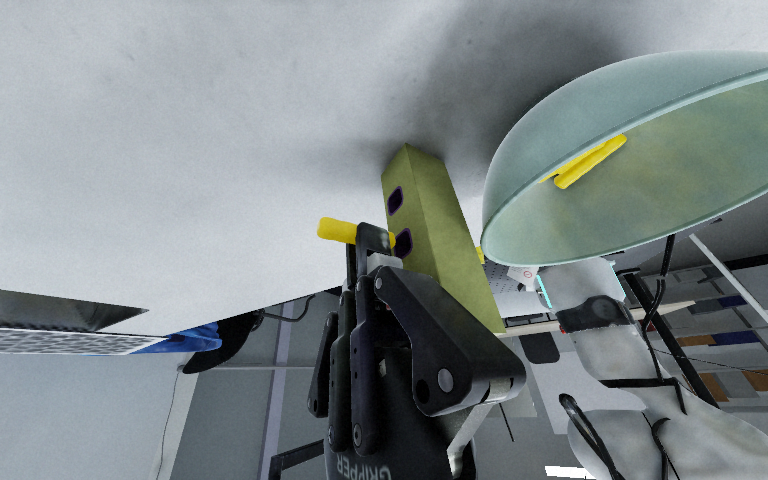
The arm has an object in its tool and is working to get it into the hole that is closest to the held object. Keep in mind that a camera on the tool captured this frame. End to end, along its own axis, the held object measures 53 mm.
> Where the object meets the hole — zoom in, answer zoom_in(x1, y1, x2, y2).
zoom_in(340, 180, 460, 300)
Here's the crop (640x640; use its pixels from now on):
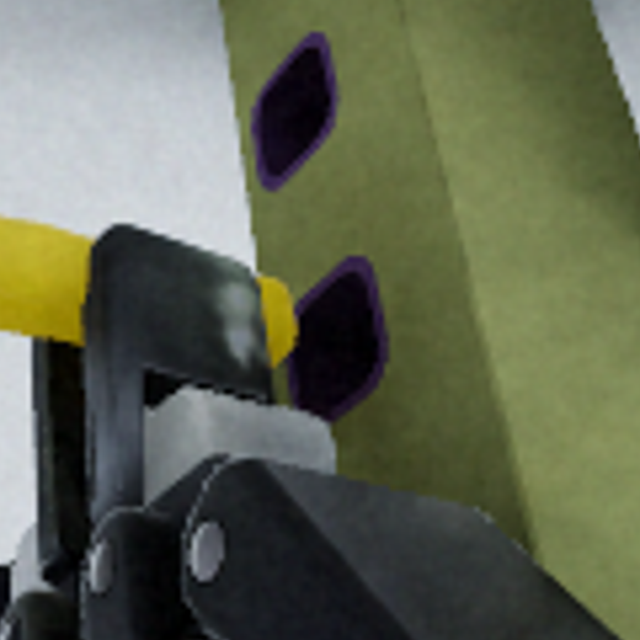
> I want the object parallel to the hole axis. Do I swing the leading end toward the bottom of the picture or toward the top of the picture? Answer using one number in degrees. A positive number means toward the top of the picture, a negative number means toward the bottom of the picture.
-1
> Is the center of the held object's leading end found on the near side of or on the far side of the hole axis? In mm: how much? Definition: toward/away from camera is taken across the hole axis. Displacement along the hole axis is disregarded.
far side, 2.8 mm
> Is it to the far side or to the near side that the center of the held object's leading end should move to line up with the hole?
near side
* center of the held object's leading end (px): (278, 332)
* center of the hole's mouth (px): (332, 344)
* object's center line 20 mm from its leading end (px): (145, 303)
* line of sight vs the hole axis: 56°
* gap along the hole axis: 6.9 mm
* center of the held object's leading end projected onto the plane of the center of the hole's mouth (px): (321, 343)
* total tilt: 1°
